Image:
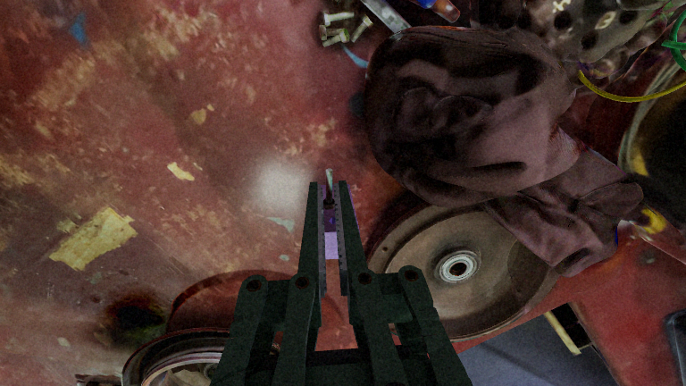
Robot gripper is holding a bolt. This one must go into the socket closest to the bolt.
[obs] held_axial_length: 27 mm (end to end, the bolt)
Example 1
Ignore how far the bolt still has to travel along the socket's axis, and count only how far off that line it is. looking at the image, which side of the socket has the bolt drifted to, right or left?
left

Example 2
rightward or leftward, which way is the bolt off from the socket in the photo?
leftward

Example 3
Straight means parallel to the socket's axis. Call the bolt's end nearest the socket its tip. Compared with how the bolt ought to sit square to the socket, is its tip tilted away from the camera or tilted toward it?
Away from the camera

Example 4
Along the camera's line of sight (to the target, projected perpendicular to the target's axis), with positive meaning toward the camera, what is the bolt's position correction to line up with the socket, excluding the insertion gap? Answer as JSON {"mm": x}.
{"mm": -6}

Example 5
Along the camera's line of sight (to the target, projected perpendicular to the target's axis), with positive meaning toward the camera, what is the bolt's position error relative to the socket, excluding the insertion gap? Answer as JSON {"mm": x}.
{"mm": 6}
